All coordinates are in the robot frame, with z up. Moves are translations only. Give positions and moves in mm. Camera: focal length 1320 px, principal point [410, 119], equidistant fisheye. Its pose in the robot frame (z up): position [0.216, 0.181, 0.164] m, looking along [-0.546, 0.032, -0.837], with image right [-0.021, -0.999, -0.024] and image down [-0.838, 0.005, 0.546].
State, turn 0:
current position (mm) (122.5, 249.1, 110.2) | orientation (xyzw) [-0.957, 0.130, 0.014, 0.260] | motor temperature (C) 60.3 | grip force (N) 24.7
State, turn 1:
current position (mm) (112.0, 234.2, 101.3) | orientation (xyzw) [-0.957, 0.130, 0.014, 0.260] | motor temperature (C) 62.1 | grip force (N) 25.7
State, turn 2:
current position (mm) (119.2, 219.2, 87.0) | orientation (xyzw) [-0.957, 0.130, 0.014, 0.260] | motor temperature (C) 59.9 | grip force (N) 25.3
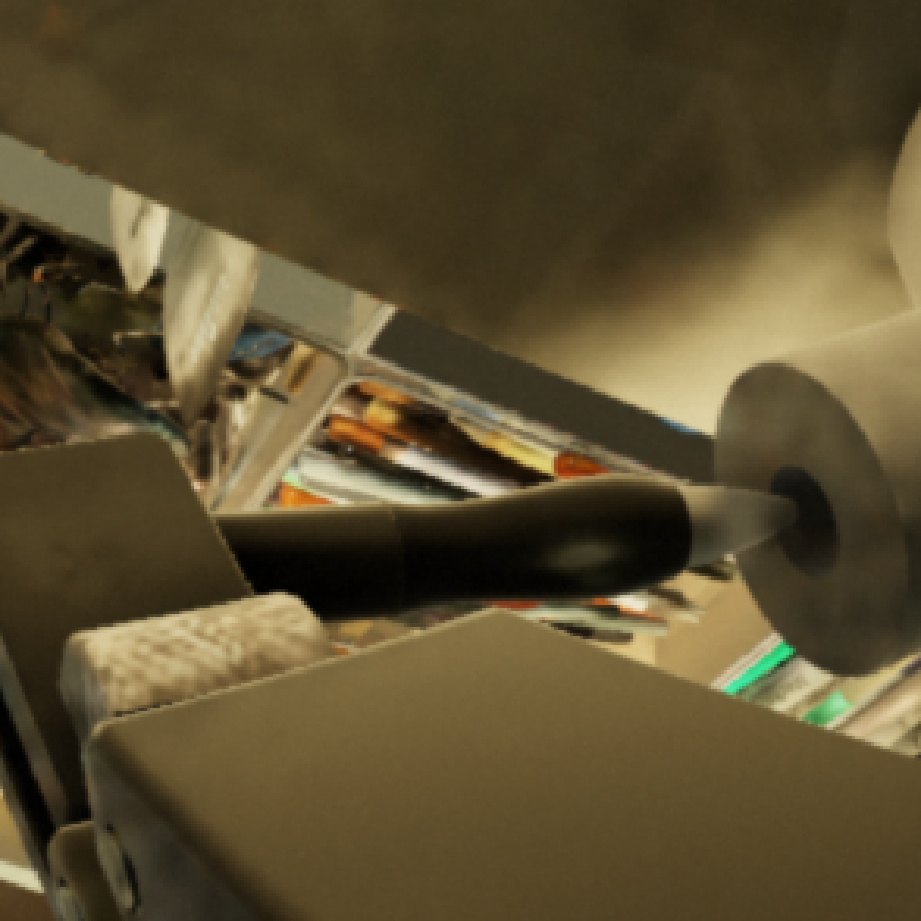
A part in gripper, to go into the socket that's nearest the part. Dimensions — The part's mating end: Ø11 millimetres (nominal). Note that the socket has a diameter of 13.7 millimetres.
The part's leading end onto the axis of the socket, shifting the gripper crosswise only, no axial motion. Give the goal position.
(118.4, 218.7, 88.4)
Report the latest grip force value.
25.3 N
